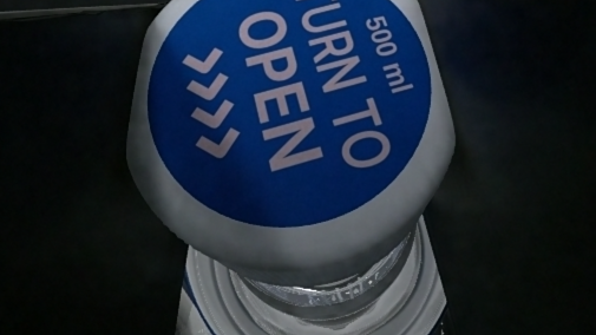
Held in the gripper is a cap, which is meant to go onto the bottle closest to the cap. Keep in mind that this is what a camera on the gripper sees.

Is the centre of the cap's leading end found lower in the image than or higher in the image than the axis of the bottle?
Higher
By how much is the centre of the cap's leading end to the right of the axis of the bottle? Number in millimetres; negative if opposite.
-1
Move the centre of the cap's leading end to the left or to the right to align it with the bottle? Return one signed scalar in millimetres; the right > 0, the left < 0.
1
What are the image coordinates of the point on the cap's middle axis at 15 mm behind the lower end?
(291, 85)
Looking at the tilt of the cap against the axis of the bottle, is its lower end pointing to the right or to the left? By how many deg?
Right, 1 deg
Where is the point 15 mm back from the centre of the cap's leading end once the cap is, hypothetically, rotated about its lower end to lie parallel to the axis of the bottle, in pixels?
(293, 95)
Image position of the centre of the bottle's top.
(315, 190)
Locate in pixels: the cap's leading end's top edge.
(306, 22)
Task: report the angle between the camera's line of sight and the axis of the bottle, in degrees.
9 deg
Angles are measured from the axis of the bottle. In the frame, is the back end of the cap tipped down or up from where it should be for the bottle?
up
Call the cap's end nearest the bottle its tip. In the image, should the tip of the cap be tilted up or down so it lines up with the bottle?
up
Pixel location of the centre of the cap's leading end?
(302, 137)
